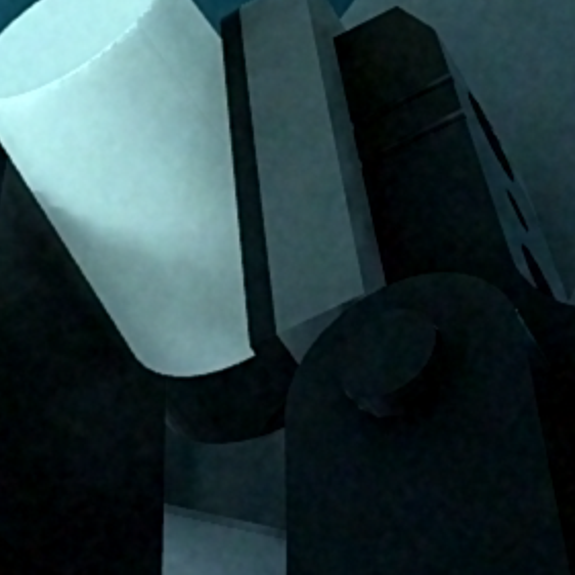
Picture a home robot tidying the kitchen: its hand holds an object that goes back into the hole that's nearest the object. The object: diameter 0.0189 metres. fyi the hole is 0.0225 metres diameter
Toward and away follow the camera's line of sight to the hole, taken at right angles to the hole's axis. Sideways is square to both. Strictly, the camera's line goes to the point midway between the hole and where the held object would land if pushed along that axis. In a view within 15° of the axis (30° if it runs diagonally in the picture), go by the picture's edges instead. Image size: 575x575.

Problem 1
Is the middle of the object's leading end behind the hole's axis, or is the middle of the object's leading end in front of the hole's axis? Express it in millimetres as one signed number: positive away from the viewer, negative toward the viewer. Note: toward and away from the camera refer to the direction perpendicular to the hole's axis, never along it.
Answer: -5.7
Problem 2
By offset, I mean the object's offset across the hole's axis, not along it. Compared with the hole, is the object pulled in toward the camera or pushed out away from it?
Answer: Pulled in
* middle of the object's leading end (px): [241, 279]
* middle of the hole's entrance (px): [276, 329]
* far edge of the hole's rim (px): [233, 267]
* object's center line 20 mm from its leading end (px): [99, 74]
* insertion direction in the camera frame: [0.49, 0.80, 0.36]
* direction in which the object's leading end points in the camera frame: [0.49, 0.79, 0.35]
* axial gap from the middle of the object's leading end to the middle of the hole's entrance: 9.1 mm
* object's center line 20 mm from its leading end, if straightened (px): [101, 74]
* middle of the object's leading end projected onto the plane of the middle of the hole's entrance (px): [300, 364]
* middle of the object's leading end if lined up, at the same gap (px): [219, 246]
